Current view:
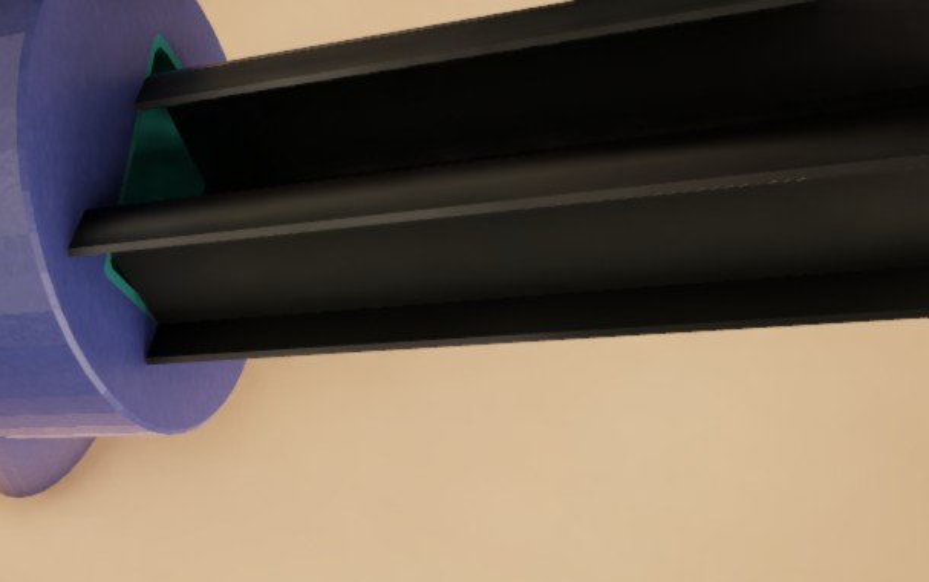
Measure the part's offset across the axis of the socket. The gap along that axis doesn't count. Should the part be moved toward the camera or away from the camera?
away from the camera

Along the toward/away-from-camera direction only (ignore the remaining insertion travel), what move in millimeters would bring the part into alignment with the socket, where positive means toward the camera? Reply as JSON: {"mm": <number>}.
{"mm": -9.4}

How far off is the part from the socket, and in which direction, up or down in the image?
2.5 mm down

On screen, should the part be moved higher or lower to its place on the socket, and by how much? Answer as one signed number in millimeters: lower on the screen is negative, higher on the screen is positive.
+2.5 mm

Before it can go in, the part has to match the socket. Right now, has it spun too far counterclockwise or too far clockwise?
clockwise

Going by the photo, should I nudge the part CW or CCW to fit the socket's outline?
Nudge it 14° CCW.
